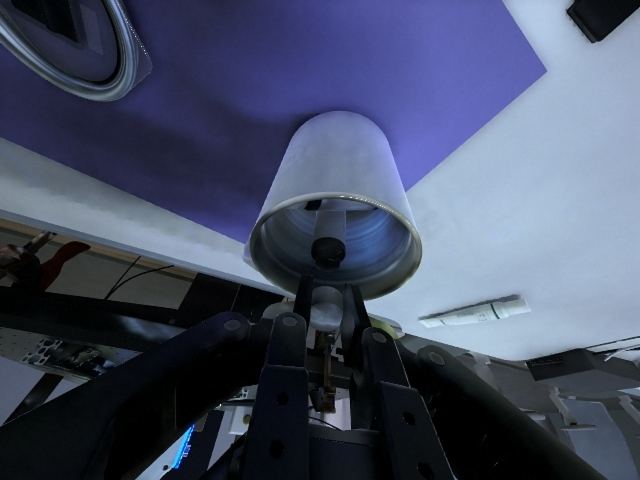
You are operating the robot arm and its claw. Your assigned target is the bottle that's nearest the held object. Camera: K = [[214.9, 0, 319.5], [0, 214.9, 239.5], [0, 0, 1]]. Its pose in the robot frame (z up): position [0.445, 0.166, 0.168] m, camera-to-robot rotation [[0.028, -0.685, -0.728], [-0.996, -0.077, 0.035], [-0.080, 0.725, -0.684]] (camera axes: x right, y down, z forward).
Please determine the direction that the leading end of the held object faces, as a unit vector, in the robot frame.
[-0.36, 0.02, -0.93]
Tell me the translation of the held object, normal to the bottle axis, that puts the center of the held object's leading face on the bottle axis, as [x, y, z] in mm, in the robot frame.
[1.7, 0.3, 0.0]
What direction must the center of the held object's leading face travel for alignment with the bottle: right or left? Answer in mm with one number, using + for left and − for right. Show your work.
Leading end at x=325, y=300, bottle at x=327, y=265
Gap along the axis ≈ 24.4 mm
Pushed straight on, it lands at x=327, y=266
Its miss has a component of 0.5 px right
Scale that way ≈ 1.51 px/mm
Offset = 0.5 / 1.51 = 0.3 mm
Final answer: 0.3
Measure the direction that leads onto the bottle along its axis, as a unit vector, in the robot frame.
[0.00, 0.00, -1.00]
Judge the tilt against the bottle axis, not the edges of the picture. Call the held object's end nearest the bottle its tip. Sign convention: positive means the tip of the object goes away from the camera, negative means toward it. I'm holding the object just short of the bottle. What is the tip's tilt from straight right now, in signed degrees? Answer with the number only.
21
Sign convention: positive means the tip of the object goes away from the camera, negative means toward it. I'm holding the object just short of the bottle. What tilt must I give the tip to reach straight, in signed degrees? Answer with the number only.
-21
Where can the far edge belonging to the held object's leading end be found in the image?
x=324, y=314
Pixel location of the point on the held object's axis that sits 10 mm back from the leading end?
x=325, y=313
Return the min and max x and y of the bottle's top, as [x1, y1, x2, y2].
[315, 257, 339, 272]
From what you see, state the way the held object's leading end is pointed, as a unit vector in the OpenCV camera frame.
[0.04, -0.43, 0.90]
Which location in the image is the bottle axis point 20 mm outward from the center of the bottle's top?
x=325, y=292
